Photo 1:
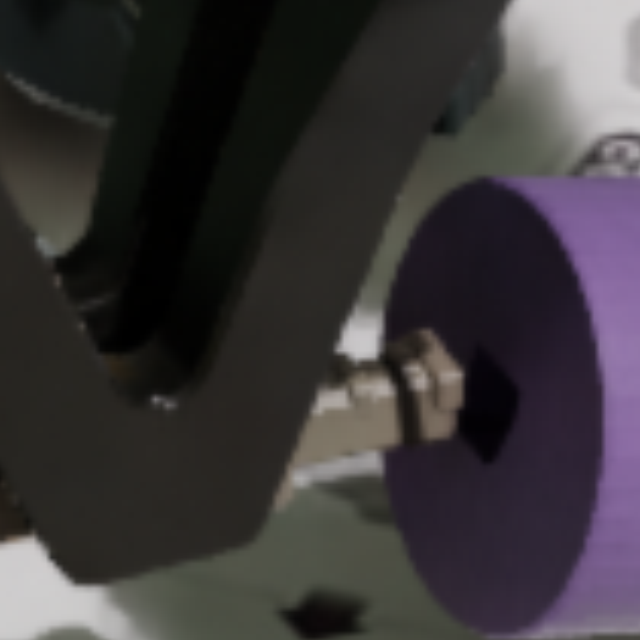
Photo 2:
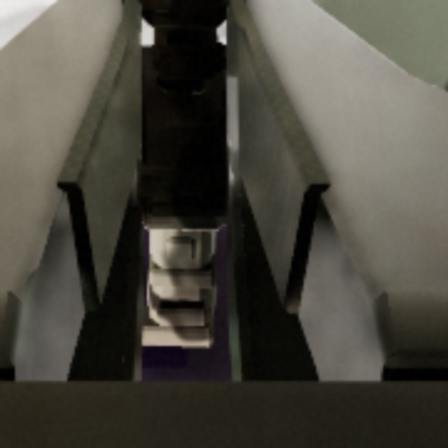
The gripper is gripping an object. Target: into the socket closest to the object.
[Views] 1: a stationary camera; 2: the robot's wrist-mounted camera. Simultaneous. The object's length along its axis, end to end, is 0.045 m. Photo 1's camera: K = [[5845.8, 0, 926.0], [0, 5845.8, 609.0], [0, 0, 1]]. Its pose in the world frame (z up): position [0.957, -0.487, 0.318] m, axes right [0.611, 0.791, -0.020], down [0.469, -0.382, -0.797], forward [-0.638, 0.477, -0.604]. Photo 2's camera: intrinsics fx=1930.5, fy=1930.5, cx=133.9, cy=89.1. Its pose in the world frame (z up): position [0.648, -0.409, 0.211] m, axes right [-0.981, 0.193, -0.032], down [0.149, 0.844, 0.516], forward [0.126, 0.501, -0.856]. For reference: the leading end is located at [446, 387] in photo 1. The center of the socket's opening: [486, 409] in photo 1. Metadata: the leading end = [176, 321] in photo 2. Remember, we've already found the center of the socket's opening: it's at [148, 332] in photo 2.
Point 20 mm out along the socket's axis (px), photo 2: [131, 186]
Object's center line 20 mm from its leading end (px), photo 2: [178, 130]
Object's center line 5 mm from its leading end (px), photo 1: [380, 401]
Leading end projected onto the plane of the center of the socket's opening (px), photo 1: [472, 386]
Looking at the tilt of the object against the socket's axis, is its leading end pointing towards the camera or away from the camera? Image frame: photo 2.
Towards
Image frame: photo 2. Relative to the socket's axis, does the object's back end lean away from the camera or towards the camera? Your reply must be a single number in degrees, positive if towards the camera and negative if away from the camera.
-13
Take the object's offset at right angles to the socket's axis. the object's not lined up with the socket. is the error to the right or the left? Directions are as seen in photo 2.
to the right
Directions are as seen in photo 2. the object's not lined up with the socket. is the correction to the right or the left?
to the left
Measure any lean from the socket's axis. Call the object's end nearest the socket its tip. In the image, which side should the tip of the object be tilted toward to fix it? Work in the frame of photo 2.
Right
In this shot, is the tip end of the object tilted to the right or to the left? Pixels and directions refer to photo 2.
It's tilted to the left.
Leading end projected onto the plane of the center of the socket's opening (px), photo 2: [177, 335]
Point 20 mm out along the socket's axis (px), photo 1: [232, 418]
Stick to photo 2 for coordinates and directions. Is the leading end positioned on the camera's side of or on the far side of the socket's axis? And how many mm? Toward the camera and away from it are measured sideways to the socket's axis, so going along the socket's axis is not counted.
0.7 mm to the camera's side
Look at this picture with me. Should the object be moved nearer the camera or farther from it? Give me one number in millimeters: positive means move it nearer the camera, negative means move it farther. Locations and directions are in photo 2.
-0.7 mm
